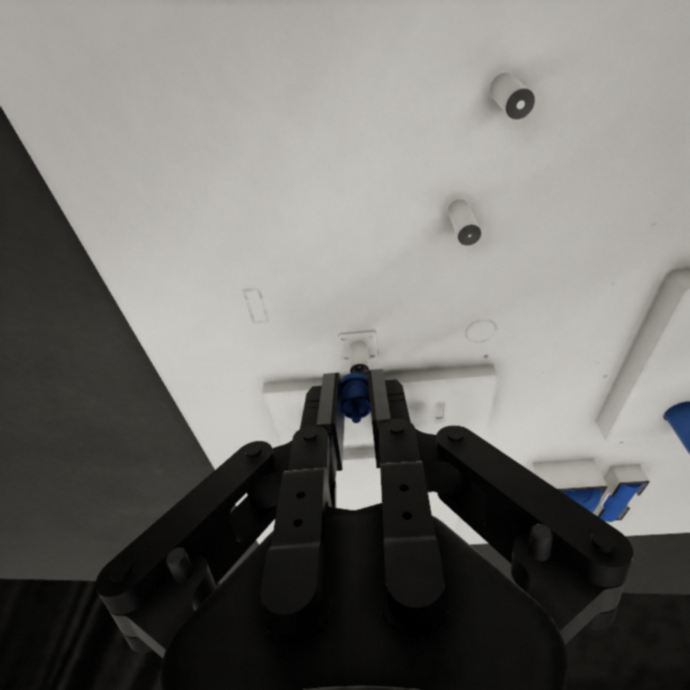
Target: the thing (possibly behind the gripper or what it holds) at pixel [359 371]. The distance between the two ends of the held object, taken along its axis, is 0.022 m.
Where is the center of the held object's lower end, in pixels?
(355, 384)
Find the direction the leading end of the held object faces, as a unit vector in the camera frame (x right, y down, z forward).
[-0.01, -0.57, 0.82]
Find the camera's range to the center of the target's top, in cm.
19.6 cm
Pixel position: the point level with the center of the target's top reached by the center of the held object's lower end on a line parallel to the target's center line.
(354, 375)
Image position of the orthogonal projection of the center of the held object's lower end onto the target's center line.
(360, 380)
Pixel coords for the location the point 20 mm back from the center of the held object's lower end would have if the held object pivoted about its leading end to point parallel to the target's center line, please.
(356, 421)
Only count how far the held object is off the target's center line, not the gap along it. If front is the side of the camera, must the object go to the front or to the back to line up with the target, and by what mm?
To the front, 3.0 mm.
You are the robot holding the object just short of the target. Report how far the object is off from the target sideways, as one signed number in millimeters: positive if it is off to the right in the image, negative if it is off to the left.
-2.2 mm
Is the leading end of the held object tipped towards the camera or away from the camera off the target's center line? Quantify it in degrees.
Away, 9 degrees
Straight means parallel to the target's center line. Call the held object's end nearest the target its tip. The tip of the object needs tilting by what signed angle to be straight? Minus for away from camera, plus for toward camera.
+9°
